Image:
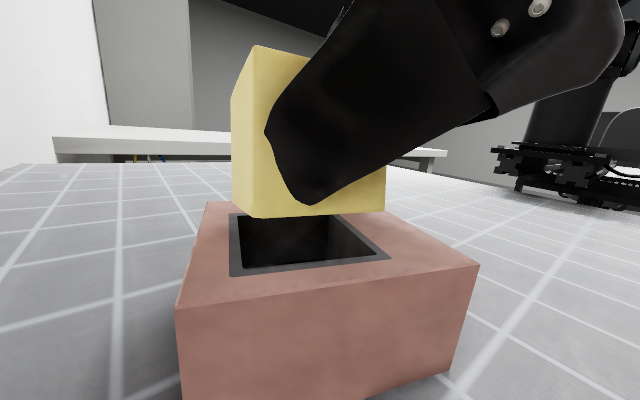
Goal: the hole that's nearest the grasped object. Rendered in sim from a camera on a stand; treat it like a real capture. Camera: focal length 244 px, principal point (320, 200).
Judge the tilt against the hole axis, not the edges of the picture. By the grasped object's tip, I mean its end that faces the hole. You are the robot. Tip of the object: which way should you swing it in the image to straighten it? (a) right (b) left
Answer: b
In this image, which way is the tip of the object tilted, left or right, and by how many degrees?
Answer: Right, 3 degrees
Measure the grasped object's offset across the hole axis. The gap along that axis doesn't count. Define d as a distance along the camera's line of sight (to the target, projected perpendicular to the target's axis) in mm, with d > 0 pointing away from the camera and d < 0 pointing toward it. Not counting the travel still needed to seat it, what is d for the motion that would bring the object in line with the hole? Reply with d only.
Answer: 2
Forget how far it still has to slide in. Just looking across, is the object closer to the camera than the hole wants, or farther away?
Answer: closer
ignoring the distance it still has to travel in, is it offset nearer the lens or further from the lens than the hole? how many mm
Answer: nearer the lens, 2 mm
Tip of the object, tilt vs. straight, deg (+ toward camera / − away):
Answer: 11°
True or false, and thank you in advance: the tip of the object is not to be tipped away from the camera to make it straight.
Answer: False
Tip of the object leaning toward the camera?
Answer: Yes
